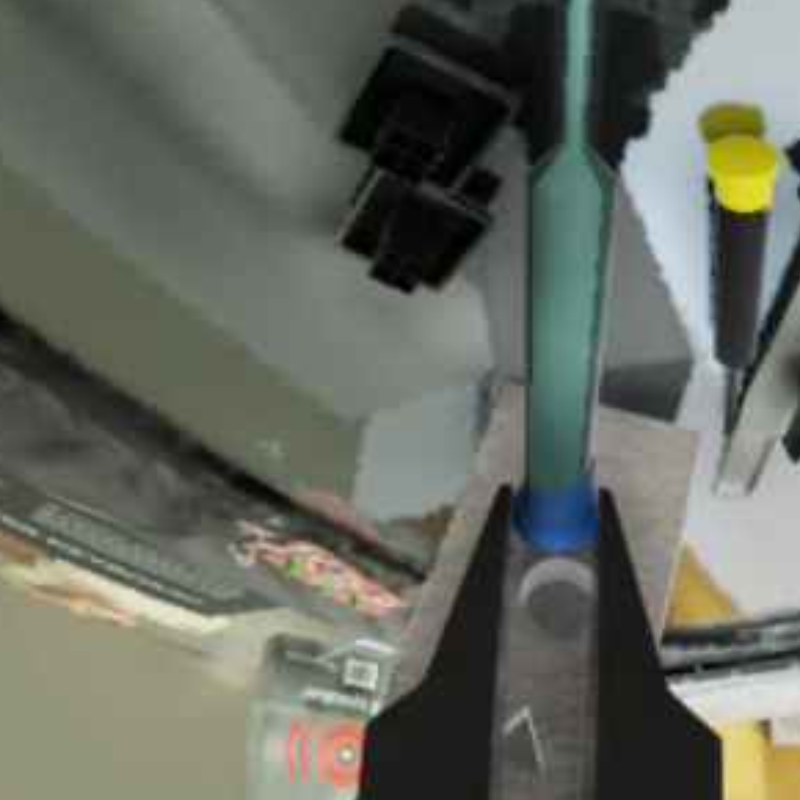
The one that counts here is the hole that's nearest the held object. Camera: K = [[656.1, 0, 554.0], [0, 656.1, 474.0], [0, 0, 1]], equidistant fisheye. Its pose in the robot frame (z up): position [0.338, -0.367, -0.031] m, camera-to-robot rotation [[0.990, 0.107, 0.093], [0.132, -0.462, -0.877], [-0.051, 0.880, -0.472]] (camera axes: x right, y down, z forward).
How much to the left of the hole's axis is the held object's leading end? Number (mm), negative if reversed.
+1.7
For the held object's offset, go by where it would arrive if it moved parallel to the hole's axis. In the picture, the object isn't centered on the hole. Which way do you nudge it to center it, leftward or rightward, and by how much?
Rightward, 1.7 mm
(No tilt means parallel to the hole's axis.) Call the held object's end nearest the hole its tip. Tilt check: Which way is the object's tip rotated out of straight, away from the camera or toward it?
The tip is rotated 14° toward the camera.
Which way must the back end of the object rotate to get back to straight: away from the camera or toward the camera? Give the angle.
Toward the camera, 14°
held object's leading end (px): (555, 519)
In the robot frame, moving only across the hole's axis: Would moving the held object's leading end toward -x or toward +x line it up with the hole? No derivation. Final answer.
+x
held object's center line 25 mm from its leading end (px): (564, 370)
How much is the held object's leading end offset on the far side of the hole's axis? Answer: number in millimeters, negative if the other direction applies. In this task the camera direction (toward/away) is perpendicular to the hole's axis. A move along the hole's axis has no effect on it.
+4.4
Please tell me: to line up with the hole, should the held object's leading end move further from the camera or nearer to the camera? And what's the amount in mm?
4.4 mm nearer
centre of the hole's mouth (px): (560, 595)
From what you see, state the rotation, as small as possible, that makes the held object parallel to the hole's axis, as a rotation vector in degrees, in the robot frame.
[14, 1, -1]
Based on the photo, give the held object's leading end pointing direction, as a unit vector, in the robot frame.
[0.11, -0.96, 0.24]
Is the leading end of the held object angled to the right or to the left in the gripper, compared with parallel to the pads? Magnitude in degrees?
0°
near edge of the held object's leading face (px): (551, 555)
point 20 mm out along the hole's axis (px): (566, 547)
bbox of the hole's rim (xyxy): [520, 557, 599, 633]
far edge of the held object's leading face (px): (559, 486)
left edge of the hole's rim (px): (519, 590)
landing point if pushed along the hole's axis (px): (551, 567)
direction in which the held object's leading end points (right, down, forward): [-0.03, 0.67, 0.74]
